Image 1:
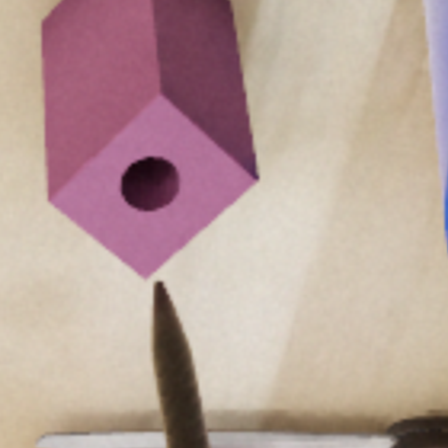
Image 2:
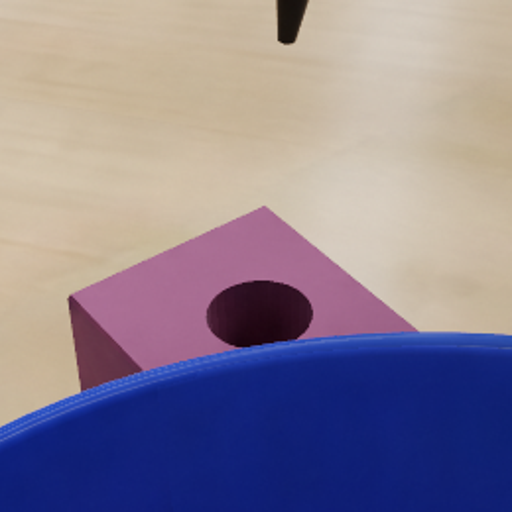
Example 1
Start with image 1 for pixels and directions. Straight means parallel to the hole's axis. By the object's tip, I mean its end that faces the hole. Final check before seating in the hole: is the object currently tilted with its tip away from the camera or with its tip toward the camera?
It is tilted with its tip 7° away from the camera.

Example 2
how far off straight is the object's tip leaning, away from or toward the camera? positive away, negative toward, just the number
+7°

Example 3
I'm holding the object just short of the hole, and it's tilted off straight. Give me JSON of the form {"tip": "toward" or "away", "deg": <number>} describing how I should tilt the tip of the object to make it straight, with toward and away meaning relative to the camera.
{"tip": "toward", "deg": 7}

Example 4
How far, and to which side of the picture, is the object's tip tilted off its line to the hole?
2° to the left

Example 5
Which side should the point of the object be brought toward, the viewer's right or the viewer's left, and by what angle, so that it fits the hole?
The viewer's right, 2°

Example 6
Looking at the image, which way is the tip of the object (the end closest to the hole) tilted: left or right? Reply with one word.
left

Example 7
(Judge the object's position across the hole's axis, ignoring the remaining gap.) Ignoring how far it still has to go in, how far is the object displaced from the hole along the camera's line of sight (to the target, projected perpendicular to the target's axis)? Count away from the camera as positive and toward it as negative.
-3.0 mm

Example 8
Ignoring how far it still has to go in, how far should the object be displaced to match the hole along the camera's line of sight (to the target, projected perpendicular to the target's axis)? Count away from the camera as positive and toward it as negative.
+3.0 mm

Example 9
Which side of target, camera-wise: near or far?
Near.
